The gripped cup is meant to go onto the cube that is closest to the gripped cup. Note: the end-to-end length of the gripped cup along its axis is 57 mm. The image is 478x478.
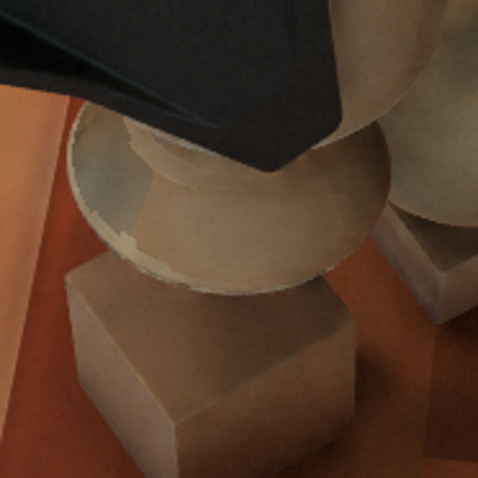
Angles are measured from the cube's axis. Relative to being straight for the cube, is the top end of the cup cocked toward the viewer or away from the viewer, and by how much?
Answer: Away from the viewer, 5°
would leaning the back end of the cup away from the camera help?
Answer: no
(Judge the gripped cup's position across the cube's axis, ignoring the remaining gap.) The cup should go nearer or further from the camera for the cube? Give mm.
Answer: Nearer, 4.0 mm.
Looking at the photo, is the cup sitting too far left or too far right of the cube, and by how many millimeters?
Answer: Too far right, 3.4 mm
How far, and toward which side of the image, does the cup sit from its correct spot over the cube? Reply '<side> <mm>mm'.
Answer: right 3.4mm
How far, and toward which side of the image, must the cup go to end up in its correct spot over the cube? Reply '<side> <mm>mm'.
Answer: left 3.4mm
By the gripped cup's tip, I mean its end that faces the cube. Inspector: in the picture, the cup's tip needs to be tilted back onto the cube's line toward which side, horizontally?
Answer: Right
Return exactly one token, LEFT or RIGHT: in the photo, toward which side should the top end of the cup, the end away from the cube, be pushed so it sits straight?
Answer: LEFT
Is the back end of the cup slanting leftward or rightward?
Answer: It slants rightward.
